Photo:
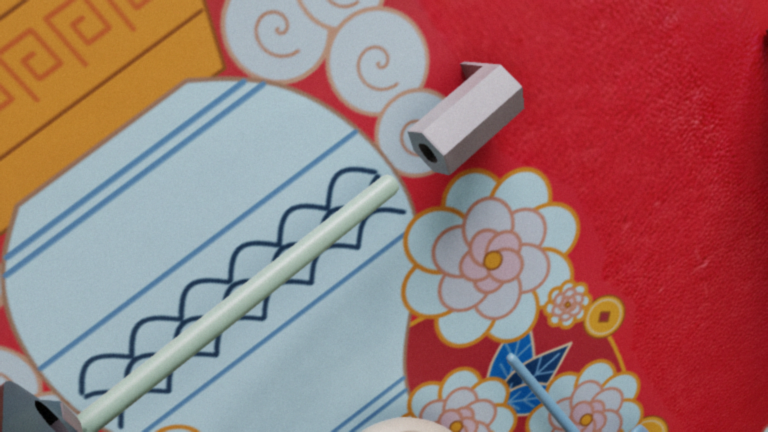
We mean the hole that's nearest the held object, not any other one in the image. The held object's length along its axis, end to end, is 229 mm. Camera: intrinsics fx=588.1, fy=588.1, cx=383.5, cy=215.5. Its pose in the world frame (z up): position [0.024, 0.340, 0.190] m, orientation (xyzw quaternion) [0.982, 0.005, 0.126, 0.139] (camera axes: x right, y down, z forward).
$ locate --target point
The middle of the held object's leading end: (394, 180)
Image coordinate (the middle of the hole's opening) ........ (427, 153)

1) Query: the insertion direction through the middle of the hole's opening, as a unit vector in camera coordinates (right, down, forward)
[0.73, -0.65, 0.21]
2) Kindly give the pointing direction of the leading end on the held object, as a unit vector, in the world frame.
[0.81, 0.52, -0.28]
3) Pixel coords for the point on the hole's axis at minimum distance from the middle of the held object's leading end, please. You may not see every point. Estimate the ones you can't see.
(395, 181)
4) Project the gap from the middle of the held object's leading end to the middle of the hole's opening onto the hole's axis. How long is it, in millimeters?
13 mm
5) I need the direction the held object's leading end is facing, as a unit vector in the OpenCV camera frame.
[0.74, -0.60, 0.32]
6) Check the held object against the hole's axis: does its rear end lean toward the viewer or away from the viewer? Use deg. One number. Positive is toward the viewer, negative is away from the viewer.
6
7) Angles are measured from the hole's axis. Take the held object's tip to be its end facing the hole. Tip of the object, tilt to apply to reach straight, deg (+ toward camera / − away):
6°
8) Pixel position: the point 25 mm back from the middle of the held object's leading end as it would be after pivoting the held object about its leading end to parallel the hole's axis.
(328, 238)
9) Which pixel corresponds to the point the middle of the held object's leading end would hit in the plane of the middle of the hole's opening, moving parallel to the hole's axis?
(427, 152)
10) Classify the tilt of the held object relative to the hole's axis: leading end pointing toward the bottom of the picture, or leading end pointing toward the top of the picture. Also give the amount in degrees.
Down, 3 deg
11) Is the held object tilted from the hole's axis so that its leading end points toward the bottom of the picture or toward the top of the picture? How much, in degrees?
Down, 3 deg
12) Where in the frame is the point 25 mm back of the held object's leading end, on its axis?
(327, 233)
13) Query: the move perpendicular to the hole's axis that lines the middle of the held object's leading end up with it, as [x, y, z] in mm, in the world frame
[0.2, -0.2, 0.2]
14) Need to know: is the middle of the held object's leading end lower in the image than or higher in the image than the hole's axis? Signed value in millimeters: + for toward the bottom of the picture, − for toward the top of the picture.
0
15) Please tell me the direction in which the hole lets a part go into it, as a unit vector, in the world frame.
[0.78, 0.60, -0.20]
